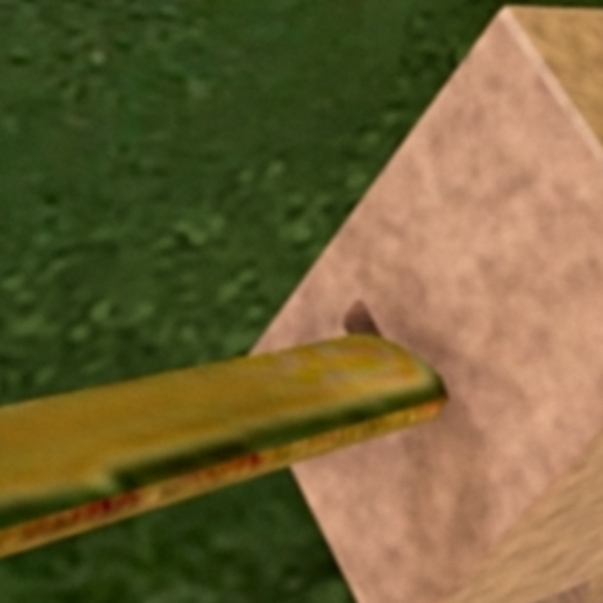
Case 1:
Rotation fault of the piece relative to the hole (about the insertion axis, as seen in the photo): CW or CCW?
CCW

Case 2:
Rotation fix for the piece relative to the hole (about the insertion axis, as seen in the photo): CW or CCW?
CW

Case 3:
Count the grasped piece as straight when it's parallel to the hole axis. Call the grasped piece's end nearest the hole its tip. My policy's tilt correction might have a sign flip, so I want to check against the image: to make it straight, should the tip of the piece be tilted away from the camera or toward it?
The tip should be tilted toward the camera.

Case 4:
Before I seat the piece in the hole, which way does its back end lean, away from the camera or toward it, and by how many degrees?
Toward the camera, by 13 degrees.

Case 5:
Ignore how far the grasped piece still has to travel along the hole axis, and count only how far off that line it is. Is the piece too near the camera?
Yes

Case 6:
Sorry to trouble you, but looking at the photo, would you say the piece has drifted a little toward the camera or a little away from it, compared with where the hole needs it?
toward
